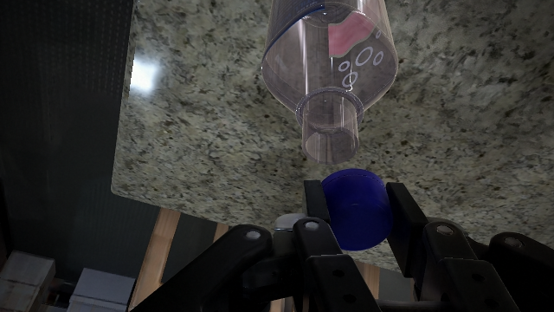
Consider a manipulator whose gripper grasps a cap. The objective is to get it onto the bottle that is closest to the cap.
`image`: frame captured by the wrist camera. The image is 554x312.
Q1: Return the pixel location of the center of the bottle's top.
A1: (330, 146)
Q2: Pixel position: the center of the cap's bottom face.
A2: (350, 195)
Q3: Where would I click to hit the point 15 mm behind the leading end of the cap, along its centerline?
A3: (355, 220)
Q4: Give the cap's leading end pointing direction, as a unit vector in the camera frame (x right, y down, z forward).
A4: [0.02, -0.59, 0.81]
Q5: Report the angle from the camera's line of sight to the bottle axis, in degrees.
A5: 47°
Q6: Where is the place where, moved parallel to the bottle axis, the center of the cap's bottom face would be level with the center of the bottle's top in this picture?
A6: (348, 160)
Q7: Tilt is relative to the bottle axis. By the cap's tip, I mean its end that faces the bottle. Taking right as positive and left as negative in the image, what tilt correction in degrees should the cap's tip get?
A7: 5°
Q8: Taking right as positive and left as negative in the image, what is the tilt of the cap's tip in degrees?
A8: -5°
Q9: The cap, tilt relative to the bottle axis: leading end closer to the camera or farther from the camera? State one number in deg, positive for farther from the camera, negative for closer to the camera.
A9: 12
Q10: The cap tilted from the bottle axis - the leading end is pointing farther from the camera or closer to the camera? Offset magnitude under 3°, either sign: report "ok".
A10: farther
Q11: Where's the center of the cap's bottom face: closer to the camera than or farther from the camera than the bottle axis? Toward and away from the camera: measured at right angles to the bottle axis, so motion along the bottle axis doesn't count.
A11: farther
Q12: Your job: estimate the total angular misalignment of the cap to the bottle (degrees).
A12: 13°
